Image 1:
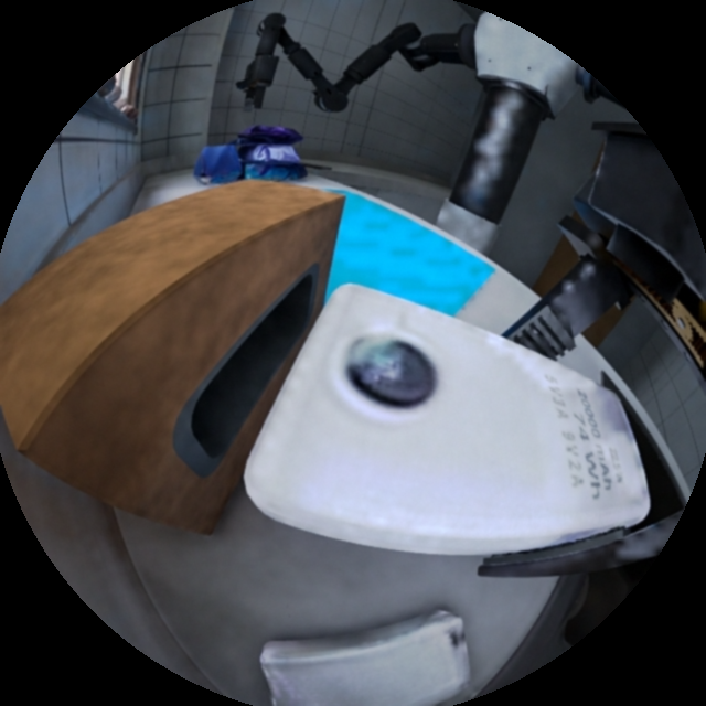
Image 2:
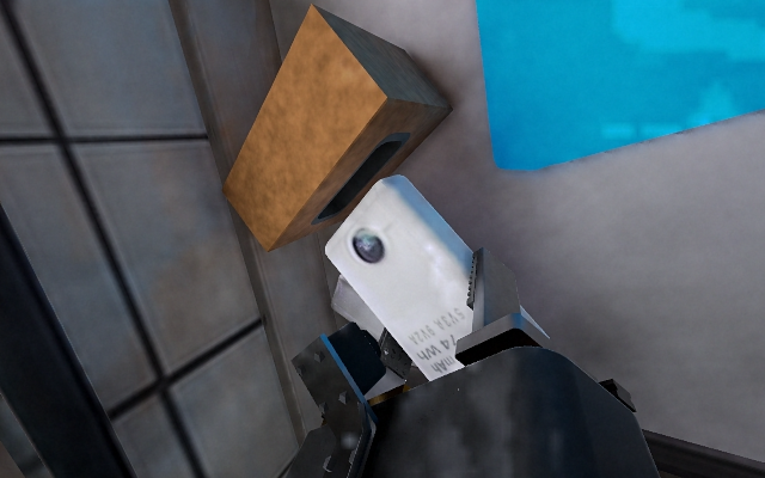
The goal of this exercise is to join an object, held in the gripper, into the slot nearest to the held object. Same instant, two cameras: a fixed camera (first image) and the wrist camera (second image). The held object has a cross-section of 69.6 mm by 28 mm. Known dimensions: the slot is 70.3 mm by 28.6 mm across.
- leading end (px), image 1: [295, 376]
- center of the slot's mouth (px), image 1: [266, 353]
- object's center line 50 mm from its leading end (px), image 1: [468, 428]
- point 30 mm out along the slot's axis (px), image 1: [356, 388]
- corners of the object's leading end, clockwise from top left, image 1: [334, 282], [325, 331], [252, 498], [233, 478]
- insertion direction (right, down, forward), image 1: [-0.94, -0.35, 0.04]
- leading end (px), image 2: [357, 211]
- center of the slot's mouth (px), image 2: [357, 182]
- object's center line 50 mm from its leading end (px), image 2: [411, 274]
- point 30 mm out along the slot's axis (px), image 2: [387, 221]
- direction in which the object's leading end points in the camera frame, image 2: [-0.65, -0.76, 0.11]
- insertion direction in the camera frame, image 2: [-0.61, -0.79, 0.07]
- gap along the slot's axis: 13.9 mm
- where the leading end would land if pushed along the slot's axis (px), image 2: [343, 193]
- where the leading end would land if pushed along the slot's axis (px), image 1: [250, 358]
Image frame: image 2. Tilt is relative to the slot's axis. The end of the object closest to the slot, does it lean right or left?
It leans left.
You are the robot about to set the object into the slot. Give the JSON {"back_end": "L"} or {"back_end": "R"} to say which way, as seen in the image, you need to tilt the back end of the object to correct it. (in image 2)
{"back_end": "L"}
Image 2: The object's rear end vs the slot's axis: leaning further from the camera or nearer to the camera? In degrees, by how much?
nearer, 2 degrees
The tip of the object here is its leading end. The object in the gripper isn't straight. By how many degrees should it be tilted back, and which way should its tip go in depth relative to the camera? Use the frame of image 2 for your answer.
2°, tip toward the camera
